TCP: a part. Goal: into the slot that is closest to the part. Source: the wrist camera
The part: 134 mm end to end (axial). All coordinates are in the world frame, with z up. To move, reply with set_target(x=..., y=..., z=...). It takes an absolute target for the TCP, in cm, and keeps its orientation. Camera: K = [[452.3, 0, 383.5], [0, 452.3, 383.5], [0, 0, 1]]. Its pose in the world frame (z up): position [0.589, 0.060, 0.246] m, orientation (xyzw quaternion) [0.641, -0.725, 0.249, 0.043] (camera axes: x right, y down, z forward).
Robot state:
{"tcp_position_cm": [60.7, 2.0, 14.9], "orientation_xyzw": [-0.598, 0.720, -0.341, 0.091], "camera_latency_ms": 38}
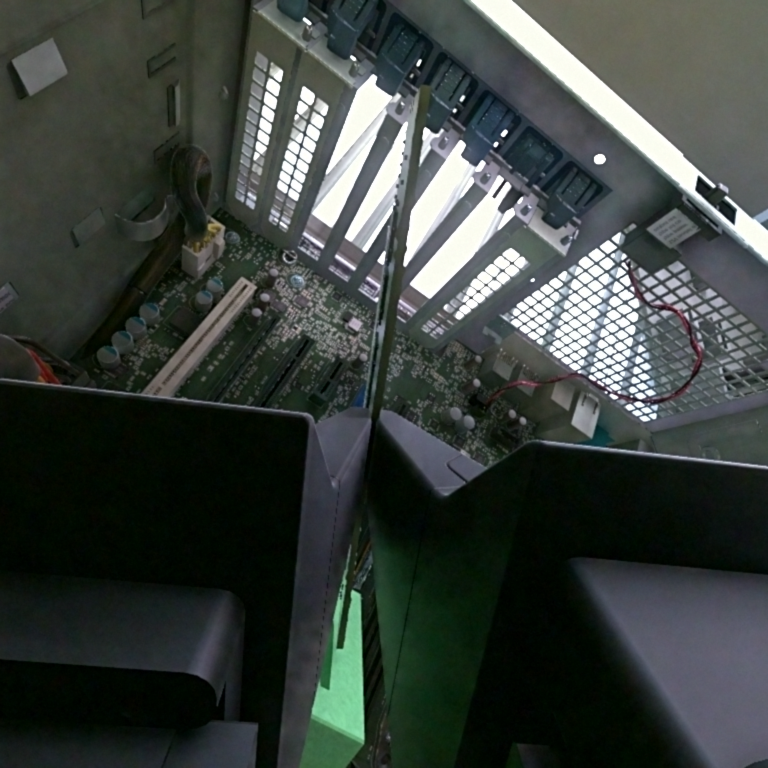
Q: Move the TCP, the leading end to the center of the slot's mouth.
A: set_target(x=59.8, y=2.8, z=15.3)
